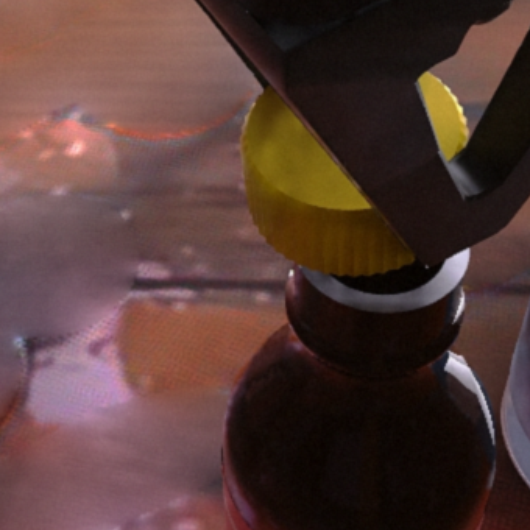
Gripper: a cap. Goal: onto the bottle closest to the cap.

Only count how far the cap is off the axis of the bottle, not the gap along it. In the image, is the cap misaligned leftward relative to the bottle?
Yes
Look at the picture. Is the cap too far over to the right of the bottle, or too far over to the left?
left
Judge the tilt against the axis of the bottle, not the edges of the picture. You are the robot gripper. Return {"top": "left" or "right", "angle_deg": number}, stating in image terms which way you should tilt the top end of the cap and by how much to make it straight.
{"top": "right", "angle_deg": 4}
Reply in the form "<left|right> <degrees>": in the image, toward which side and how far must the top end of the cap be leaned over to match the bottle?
right 4
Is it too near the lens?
No
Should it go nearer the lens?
Yes
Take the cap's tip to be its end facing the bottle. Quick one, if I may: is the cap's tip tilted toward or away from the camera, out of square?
Away
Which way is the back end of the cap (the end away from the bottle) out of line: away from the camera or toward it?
Toward it
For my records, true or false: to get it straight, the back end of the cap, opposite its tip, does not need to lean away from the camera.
False
